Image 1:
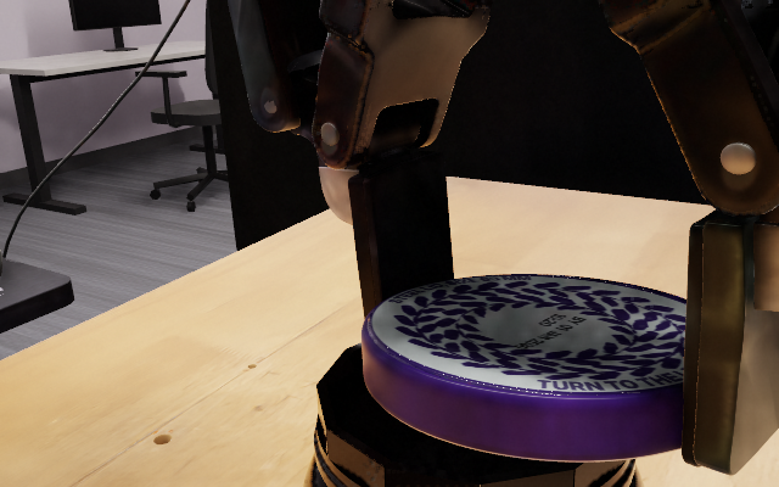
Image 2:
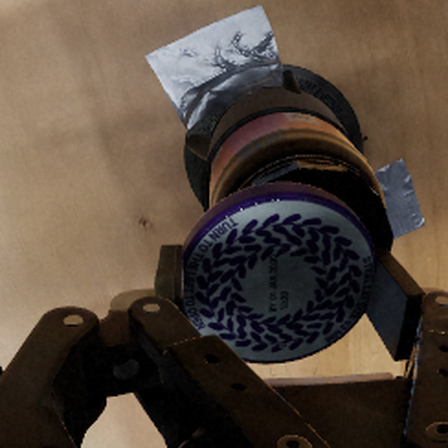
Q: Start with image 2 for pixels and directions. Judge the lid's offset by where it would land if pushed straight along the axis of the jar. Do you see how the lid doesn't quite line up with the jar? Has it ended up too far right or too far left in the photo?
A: It's ended up too far left.
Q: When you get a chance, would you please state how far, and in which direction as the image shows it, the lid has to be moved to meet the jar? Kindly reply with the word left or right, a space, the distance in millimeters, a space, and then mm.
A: right 13.2 mm
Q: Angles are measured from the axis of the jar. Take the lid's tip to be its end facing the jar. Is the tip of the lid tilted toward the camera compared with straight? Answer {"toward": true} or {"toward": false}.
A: {"toward": true}
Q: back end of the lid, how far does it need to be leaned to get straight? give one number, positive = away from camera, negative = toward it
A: -6°
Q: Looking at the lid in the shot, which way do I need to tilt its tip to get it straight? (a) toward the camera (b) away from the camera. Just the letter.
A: b
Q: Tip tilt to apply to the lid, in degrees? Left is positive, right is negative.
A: -2°
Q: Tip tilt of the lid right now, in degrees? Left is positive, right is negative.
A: +2°
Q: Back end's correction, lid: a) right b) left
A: b
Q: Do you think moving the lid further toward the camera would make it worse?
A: No
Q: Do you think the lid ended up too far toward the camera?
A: No
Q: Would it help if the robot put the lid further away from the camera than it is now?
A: No
